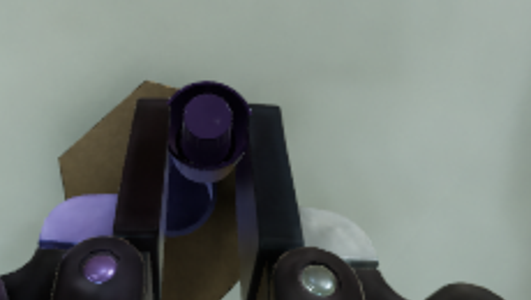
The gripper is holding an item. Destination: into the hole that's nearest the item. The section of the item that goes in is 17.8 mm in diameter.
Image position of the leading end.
(204, 151)
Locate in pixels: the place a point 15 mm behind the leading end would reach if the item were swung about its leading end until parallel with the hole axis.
(205, 135)
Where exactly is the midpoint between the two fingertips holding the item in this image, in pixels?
(203, 136)
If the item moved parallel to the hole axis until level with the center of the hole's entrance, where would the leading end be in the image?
(204, 153)
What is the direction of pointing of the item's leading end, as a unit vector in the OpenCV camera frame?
[0.04, 0.27, 0.96]
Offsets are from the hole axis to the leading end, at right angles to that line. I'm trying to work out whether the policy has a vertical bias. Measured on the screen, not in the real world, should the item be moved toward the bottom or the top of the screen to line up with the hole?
Bottom
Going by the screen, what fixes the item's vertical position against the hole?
Bring it lower
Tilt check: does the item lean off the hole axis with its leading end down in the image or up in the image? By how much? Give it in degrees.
1° down
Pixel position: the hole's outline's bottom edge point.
(172, 231)
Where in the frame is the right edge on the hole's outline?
(211, 190)
